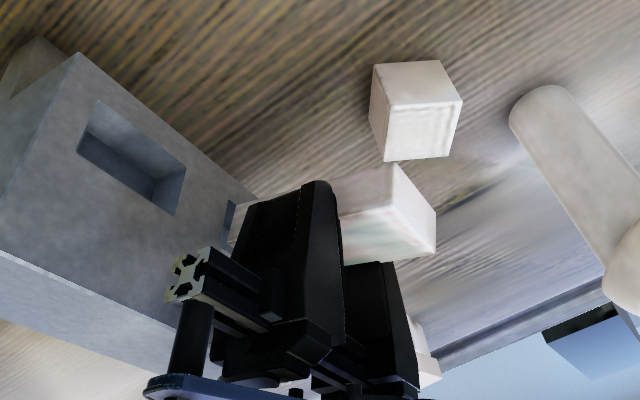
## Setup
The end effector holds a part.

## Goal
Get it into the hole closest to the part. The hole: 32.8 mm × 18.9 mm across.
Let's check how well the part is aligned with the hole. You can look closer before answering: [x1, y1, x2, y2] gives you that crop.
[170, 70, 490, 390]
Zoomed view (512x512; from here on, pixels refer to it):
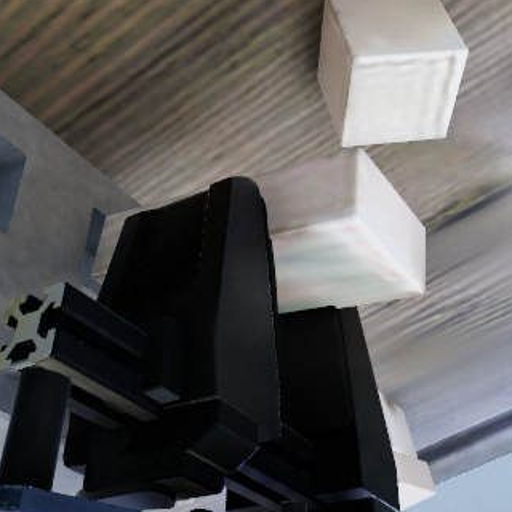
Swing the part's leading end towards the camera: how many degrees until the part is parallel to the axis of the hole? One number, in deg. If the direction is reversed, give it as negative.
4
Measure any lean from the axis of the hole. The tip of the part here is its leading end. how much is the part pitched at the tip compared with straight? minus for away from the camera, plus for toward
-4°
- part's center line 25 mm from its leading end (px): (235, 257)
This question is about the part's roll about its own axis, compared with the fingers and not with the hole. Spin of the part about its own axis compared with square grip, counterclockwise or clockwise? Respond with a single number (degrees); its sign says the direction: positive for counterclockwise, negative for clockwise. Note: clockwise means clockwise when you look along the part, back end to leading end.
1
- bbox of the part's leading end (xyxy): [88, 215, 186, 335]
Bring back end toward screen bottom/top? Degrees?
Toward screen top, 5°
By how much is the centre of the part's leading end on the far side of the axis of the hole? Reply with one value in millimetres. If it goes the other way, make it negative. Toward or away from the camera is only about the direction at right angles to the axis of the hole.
0
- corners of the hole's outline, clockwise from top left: (93, 205), (184, 275), (177, 347), (78, 282)
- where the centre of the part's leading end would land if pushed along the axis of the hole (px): (136, 278)
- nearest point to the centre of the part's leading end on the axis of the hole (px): (141, 277)
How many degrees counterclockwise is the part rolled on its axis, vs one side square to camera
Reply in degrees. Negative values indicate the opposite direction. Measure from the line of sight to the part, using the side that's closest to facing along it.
-35
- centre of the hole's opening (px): (136, 279)
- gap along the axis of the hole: 1 mm
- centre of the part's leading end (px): (141, 277)
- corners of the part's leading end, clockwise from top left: (104, 215), (186, 277), (174, 335), (88, 277)
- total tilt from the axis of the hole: 6°
